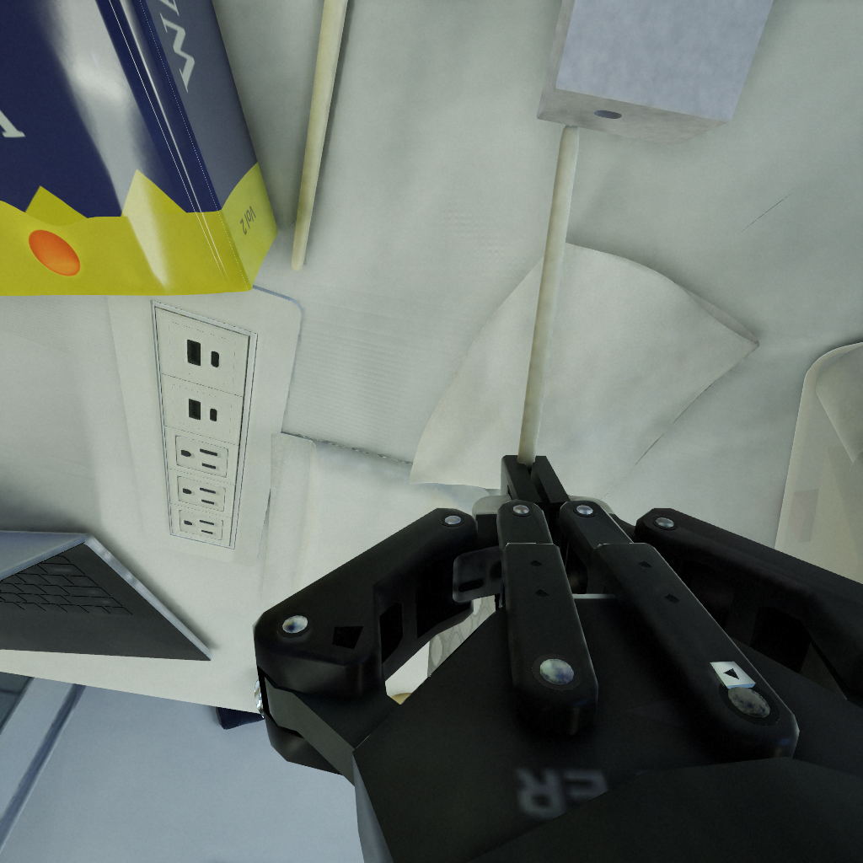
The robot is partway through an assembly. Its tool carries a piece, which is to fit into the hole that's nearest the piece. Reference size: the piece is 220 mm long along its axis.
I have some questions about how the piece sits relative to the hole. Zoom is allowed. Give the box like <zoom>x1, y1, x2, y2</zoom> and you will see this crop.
<zoom>490, 40, 680, 230</zoom>
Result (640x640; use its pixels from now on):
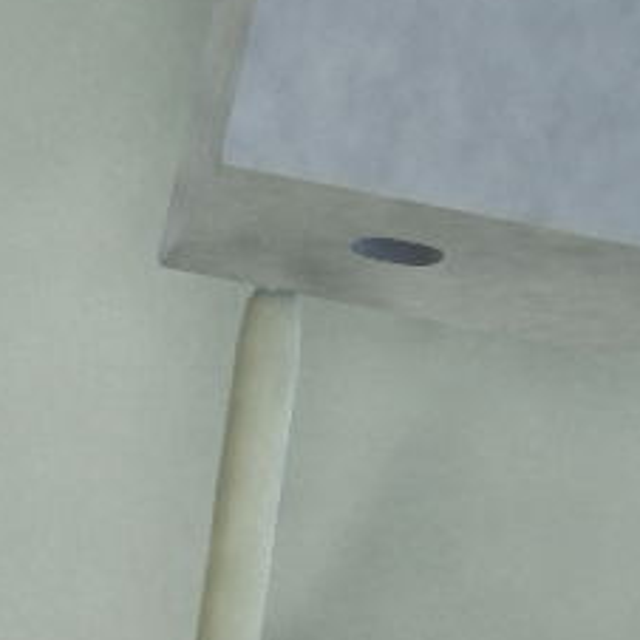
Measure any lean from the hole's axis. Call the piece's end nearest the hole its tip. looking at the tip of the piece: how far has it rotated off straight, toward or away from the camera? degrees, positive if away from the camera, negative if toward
-14°
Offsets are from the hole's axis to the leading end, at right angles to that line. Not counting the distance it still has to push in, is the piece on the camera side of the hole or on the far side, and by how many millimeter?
On the far side, 1.5 mm.
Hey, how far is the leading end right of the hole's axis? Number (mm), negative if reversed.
-7.1
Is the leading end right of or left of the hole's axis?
left
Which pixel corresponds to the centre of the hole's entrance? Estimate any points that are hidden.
(397,251)
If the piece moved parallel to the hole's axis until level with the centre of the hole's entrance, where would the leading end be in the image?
(286,242)
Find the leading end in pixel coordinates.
(274,290)
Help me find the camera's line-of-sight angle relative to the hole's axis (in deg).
76 degrees
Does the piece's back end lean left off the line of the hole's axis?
no
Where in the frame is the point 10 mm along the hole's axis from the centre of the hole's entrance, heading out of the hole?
(351,423)
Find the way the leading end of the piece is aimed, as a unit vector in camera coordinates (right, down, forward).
[0.00, -0.83, -0.56]
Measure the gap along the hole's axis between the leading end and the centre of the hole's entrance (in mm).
2.7 mm
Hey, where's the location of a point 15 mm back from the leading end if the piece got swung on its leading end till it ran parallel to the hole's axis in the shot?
(214,534)
